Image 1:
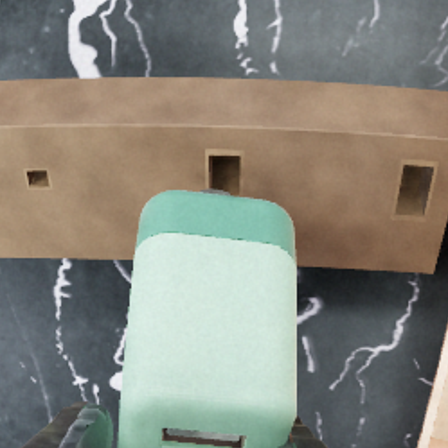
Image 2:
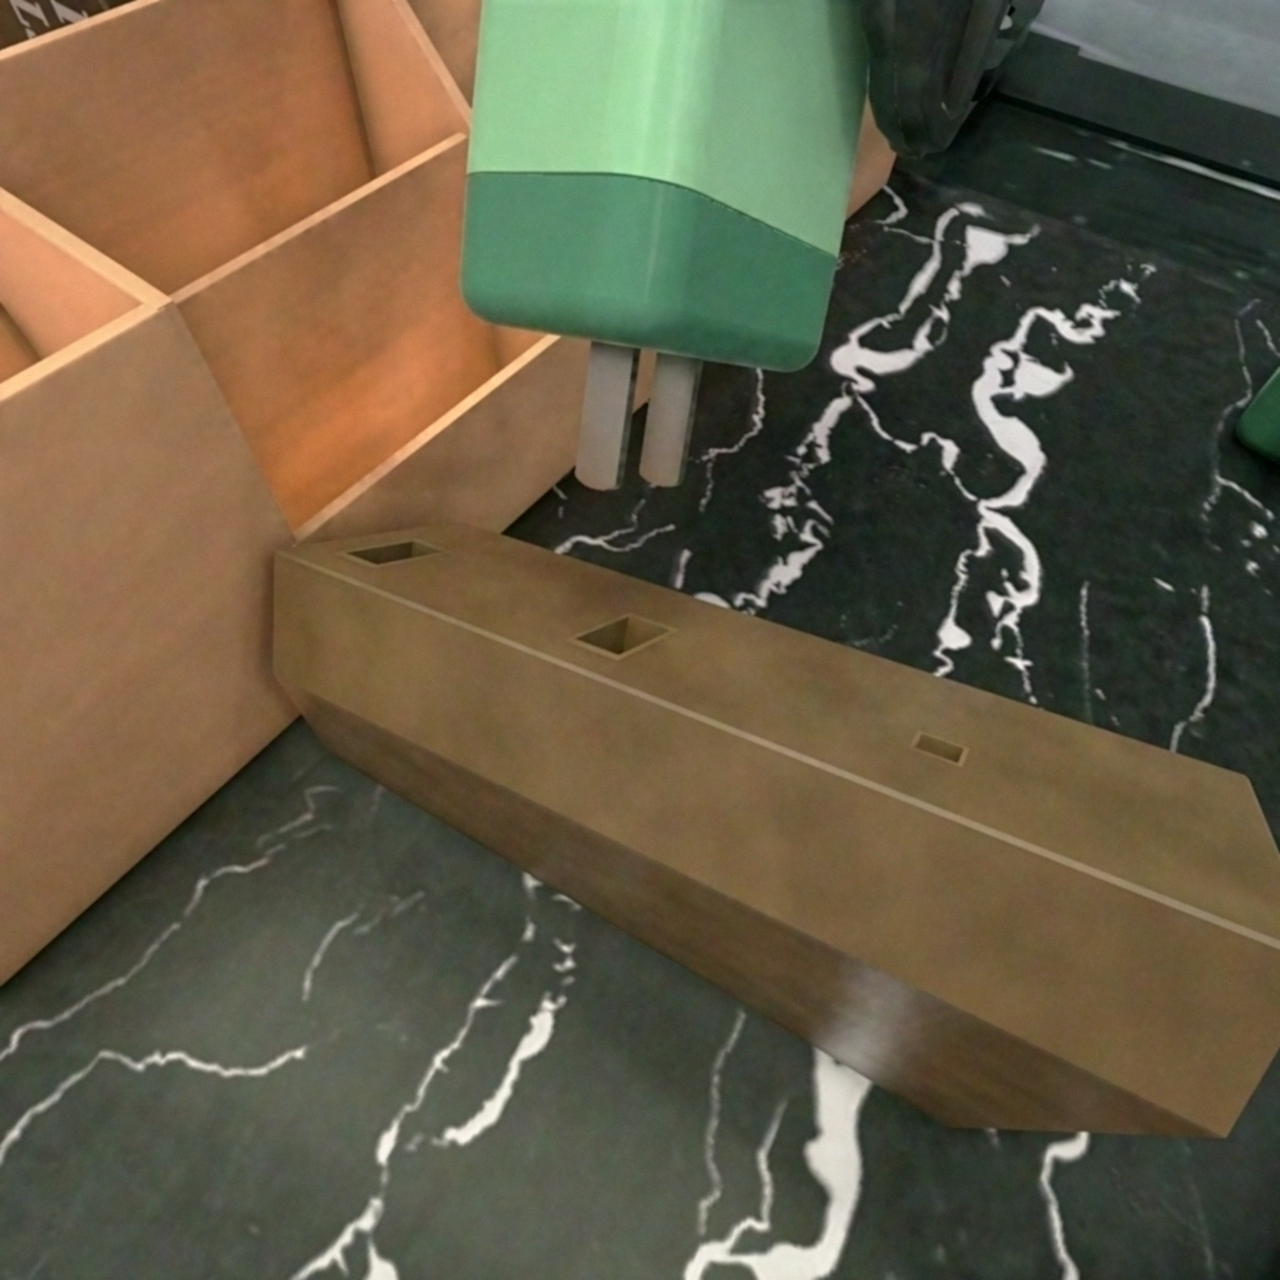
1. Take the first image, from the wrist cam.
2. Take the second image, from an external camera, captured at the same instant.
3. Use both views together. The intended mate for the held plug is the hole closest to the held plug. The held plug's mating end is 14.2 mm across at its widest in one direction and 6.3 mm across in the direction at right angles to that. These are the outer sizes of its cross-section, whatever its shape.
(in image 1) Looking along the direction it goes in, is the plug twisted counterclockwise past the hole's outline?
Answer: No.

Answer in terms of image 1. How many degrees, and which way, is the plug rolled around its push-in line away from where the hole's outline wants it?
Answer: 8° clockwise.

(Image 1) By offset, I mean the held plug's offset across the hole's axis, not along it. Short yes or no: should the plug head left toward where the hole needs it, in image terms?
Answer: No

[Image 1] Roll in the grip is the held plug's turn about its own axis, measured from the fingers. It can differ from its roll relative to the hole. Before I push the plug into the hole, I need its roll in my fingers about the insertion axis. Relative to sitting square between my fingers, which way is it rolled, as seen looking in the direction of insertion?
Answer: Clockwise

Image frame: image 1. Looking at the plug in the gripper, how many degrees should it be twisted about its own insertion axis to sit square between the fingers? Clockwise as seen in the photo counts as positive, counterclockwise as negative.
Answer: -6°

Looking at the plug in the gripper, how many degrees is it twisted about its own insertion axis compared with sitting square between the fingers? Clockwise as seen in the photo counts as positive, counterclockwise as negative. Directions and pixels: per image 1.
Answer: 6°

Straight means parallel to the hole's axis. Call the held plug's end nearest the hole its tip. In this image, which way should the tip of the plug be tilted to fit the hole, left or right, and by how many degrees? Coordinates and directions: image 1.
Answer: Right, 2 degrees

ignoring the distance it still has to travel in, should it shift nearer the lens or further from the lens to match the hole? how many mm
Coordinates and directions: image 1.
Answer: further from the lens, 8.4 mm

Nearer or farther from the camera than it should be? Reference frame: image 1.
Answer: nearer

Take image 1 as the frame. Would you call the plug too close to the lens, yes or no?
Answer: Yes
